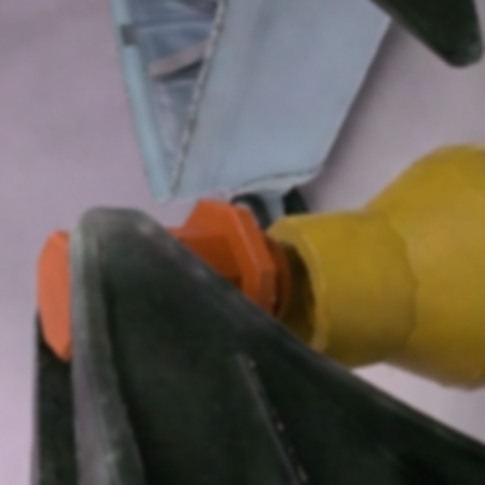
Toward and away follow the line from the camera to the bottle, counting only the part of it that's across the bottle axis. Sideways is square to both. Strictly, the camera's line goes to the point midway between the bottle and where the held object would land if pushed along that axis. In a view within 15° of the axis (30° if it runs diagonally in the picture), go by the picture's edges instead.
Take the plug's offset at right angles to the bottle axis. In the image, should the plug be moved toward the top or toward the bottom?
Bottom
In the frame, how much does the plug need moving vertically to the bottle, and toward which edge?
5.2 mm, toward the bottom edge
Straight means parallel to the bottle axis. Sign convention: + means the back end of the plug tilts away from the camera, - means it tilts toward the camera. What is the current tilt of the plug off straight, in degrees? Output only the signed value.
-13.1
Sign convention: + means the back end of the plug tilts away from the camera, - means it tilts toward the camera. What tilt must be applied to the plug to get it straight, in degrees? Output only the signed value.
+13.1
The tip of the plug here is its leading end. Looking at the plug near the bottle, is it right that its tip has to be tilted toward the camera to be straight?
Yes
